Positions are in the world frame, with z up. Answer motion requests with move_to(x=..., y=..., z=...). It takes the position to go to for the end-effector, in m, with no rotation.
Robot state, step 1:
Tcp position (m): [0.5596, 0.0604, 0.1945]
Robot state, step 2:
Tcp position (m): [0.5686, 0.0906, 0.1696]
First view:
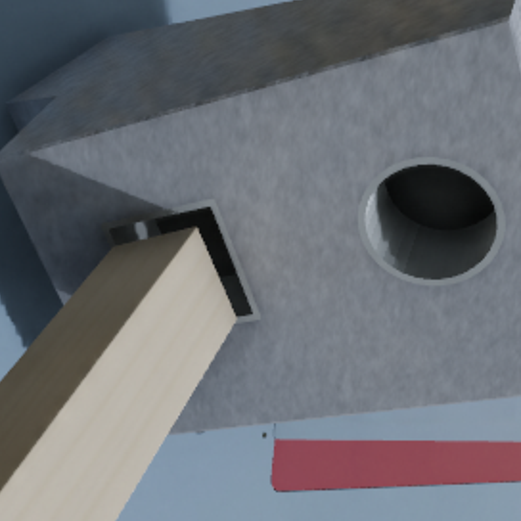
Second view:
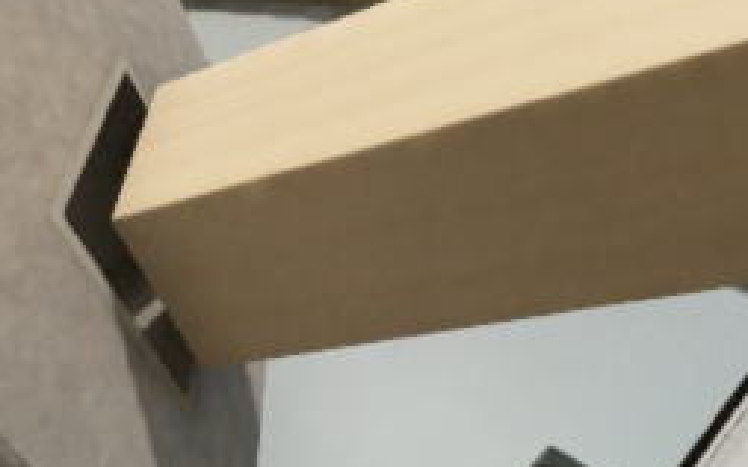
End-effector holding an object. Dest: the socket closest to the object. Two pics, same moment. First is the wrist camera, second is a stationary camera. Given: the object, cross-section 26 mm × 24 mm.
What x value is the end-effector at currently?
0.5686

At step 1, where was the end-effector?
[0.5596, 0.0604, 0.1945]
